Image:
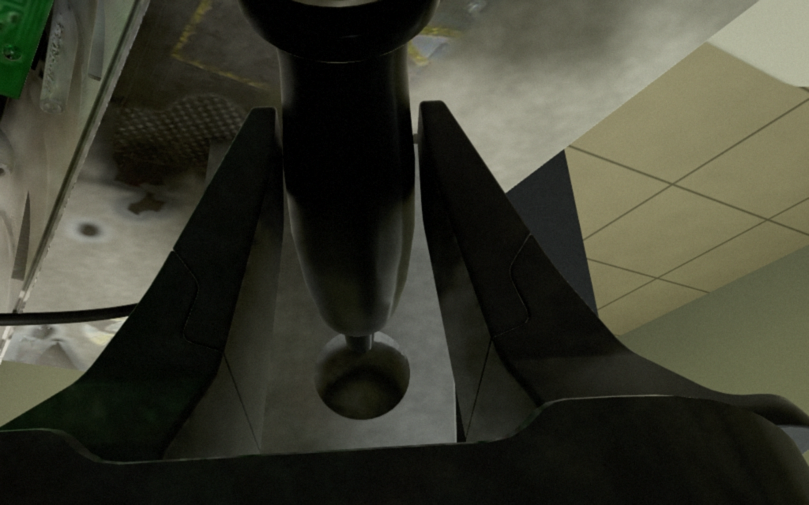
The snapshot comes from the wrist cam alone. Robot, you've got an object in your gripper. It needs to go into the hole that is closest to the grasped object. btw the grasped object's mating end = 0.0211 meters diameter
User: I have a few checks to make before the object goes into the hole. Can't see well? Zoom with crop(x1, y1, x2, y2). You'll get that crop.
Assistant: crop(200, 100, 550, 450)
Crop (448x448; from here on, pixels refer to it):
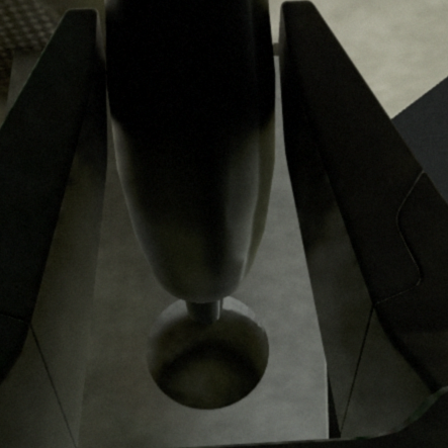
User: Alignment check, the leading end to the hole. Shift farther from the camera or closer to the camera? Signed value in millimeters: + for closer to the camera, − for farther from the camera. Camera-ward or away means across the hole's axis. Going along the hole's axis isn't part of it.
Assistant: +2
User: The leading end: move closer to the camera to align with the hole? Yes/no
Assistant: yes
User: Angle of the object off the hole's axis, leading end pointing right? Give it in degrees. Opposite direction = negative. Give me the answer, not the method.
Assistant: 0
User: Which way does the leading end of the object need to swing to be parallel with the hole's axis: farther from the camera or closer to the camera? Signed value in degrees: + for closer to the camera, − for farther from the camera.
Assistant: 0
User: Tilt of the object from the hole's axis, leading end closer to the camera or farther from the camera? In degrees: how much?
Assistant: 0 degrees
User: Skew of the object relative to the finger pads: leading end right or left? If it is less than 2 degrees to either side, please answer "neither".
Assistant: neither
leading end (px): [204, 308]
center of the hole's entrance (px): [207, 349]
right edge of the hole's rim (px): [269, 346]
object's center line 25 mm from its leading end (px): [201, 256]
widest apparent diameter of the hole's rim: 123 px
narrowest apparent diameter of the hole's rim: 116 px
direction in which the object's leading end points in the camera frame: [-0.03, 0.47, 0.88]
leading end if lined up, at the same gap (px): [206, 318]
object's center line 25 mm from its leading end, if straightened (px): [202, 256]
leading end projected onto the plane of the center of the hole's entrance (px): [206, 340]
